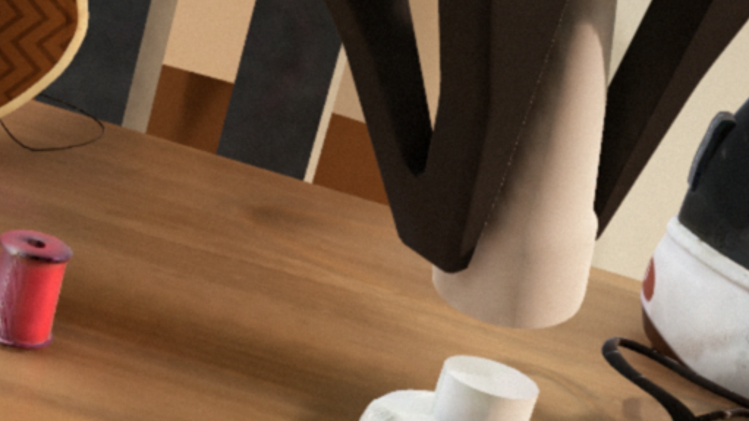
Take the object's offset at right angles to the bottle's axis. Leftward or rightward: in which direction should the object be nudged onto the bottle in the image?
Rightward

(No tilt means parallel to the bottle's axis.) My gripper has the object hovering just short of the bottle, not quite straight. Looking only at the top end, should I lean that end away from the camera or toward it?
Away from the camera.

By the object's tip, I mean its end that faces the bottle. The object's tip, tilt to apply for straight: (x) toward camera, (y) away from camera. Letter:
x

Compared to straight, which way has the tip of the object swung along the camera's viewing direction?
Away from the camera

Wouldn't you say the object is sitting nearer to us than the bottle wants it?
No

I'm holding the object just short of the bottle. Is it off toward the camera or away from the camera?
It's off away from the camera.

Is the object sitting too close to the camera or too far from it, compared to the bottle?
Too far

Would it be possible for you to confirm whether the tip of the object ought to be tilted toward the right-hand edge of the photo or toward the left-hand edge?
It ought to be tilted toward the left-hand edge.

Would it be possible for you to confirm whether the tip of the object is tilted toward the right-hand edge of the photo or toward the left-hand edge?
It is tilted toward the right-hand edge.
